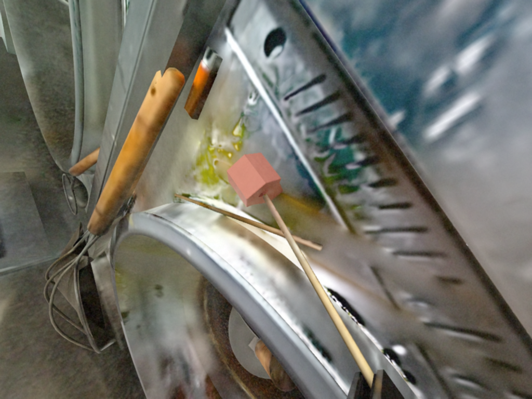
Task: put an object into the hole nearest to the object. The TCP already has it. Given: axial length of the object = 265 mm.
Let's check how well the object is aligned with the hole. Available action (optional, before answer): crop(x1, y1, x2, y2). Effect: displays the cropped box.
crop(220, 160, 320, 260)
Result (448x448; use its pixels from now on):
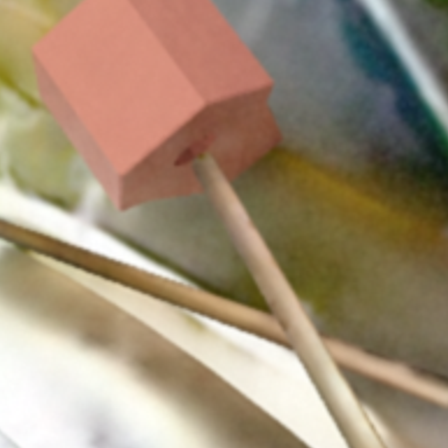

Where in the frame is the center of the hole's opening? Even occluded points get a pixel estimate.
[195, 150]

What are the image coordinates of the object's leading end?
[200, 157]

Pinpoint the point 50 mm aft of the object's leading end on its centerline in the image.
[336, 393]

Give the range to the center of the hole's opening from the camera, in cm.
15.8 cm

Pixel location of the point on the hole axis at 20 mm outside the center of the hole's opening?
[257, 234]

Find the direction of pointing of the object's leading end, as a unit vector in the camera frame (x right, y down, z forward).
[-0.45, -0.79, 0.41]

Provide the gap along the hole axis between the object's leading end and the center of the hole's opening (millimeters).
2 mm

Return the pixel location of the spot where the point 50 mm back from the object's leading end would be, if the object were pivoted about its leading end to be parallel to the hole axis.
[362, 379]

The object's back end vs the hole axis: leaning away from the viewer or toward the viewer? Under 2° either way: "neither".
Toward

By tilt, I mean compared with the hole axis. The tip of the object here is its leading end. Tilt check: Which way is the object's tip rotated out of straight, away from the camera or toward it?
The tip is rotated 11° away from the camera.

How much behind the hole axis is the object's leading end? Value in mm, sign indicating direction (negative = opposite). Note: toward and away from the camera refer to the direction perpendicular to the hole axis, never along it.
0
